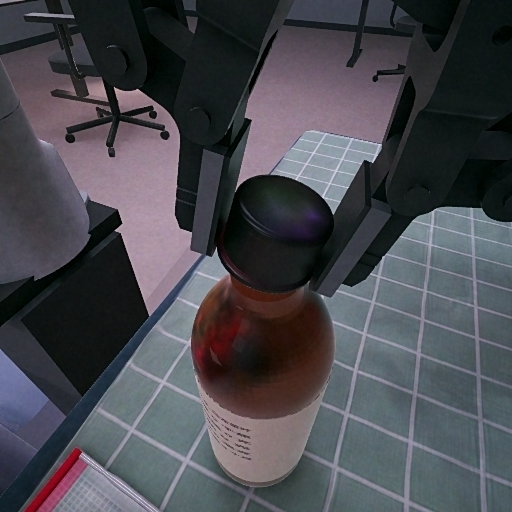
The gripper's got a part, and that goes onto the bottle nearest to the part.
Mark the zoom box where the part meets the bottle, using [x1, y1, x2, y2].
[170, 170, 360, 360]
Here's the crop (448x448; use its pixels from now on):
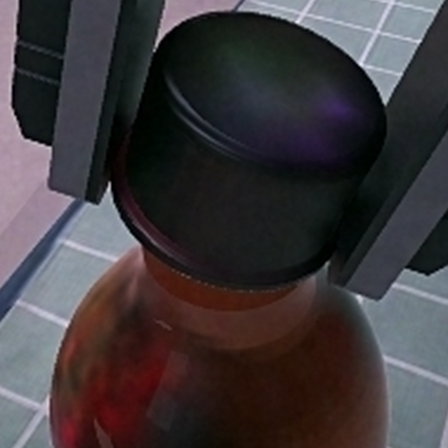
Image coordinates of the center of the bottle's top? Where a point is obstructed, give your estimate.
[227, 243]
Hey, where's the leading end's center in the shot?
[227, 194]
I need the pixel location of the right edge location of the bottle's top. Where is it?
[314, 247]
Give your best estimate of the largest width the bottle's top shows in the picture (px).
172 px
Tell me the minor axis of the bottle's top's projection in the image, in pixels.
126 px
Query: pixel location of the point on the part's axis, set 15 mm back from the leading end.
[260, 116]
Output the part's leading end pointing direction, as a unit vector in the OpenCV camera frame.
[-0.26, 0.65, 0.72]
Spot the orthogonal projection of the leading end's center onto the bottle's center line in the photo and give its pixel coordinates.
[230, 183]
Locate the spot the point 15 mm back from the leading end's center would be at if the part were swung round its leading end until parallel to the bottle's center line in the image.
[231, 108]
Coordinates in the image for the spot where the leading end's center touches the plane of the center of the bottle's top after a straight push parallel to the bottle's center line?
[224, 253]
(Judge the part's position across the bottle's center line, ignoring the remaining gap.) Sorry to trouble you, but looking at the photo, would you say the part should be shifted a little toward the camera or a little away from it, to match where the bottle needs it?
away
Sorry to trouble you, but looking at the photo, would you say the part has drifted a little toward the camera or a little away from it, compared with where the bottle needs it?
toward
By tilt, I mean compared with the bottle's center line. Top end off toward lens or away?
toward
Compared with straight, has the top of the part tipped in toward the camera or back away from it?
It has tipped 3 degrees in toward the camera.
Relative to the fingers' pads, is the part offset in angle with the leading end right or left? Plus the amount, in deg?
Left, 1°
